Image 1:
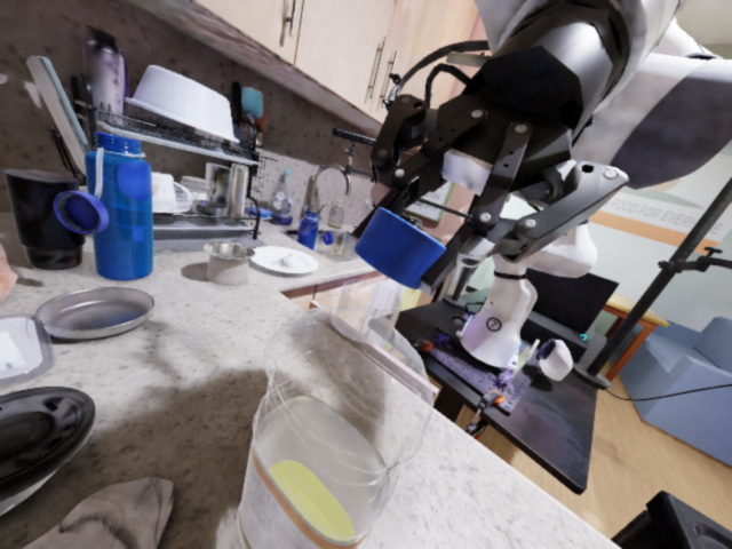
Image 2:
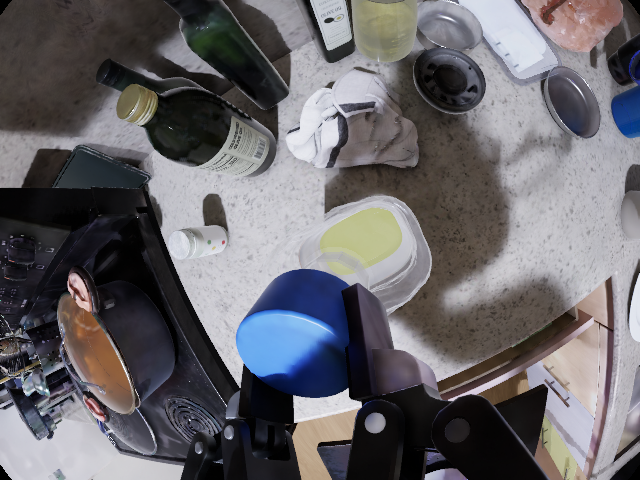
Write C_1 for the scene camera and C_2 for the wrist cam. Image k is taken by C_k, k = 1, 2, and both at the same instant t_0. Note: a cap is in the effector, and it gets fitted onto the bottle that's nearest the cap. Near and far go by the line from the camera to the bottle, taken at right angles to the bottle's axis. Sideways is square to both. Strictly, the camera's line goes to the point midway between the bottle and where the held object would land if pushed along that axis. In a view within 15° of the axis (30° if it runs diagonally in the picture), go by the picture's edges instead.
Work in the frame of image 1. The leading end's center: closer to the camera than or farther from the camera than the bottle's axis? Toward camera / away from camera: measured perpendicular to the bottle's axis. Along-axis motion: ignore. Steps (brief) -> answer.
Image 1: leading end at (386, 268), bottle at (372, 293)
Image 2: leading end at (313, 314), bottle at (328, 297)
Let g be the gap along the axis, d the offset away from image 1's camera, and s the offset to the right in image 1
s ≈ 3.0 mm
In image 1 it looks 15.1 mm out along the axis: 0.91 g + 0.4 d = 15.1
In image 2 it looks -2.0 mm across the axis (right is positive): 0.99 d - 0.15 s = -2.0
Solving: g = 17.3 mm, d = -1.6 mm
=> Closer
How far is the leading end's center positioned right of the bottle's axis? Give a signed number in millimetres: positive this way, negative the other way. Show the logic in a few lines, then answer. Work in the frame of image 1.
Leading end at (386, 268), bottle at (372, 293)
Gap along the axis ≈ 17.2 mm
Pushed straight on, it lands at (377, 296)
Its miss has a component of 5.2 px right
Scale that way ≈ 1.74 px/mm
Offset = 5.2 / 1.74 = 3.0 mm
=> 3.0
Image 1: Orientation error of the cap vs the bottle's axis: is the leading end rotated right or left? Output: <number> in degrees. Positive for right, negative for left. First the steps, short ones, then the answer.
Leading end at (386, 268)
20 mm back along its center line: (406, 237)
If it were straight, that would be at (397, 233)
The difference has a component of 9.5 px right
At about 1.9 px/mm, that's 9.5 / 1.9 = 5.0 mm
Its rear end leans asin(5.0 / 20) = 14° that way, so its leading end points left
=> -14
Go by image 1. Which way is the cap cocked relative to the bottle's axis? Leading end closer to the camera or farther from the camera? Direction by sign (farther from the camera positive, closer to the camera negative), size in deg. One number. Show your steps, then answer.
If it were straight, the cap would be seen about 72° from end-on
It's seen about 81° from end-on
Its rear end leans 81 - 72 = 9° farther from the camera, so its leading end points closer to the camera
=> -9
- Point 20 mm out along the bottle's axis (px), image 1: (382, 261)
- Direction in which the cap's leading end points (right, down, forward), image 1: [-0.52, 0.83, 0.21]
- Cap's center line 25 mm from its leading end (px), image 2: (295, 359)
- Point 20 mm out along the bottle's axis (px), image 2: (319, 313)
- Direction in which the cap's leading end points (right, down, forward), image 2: [0.22, -0.38, 0.90]
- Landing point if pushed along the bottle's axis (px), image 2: (322, 300)
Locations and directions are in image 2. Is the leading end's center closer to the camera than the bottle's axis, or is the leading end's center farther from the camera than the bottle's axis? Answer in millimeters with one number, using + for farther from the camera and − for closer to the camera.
2.8
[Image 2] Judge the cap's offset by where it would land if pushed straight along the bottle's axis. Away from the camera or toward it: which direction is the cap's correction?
Toward the camera.
